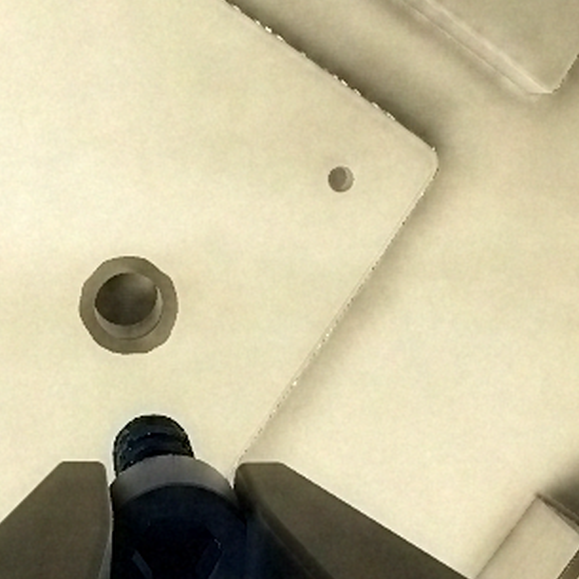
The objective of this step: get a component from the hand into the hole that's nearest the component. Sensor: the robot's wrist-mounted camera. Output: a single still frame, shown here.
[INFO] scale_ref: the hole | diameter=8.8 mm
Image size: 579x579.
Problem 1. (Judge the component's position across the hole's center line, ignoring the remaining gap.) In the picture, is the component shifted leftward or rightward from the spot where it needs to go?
It's shifted rightward.
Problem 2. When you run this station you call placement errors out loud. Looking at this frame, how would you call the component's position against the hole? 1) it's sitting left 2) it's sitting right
2
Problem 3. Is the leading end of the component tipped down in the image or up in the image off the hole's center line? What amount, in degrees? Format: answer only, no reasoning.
2° up
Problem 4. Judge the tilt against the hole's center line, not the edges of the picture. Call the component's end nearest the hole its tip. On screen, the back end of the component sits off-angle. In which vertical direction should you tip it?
Up
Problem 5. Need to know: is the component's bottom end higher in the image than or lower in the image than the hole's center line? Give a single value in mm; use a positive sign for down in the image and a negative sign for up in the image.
+9.6
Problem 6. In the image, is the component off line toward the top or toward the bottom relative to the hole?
Toward the bottom
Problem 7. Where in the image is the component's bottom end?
[151, 449]
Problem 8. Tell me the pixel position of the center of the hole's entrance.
[128, 306]
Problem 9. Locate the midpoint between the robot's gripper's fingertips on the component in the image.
[151, 517]
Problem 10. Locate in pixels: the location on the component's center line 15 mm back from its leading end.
[163, 500]
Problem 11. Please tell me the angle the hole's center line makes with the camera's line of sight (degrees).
10
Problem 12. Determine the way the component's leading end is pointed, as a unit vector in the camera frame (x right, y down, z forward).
[0.05, -0.19, 0.98]
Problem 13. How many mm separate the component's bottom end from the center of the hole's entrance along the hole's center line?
Hard to tell when looking along the axis: about 22 to 39 mm. A look from the side would help.
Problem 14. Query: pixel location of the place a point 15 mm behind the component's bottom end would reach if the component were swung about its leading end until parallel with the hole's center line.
[162, 495]
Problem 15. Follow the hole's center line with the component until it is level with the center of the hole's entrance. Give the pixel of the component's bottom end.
[133, 379]
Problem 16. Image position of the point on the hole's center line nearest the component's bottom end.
[145, 360]
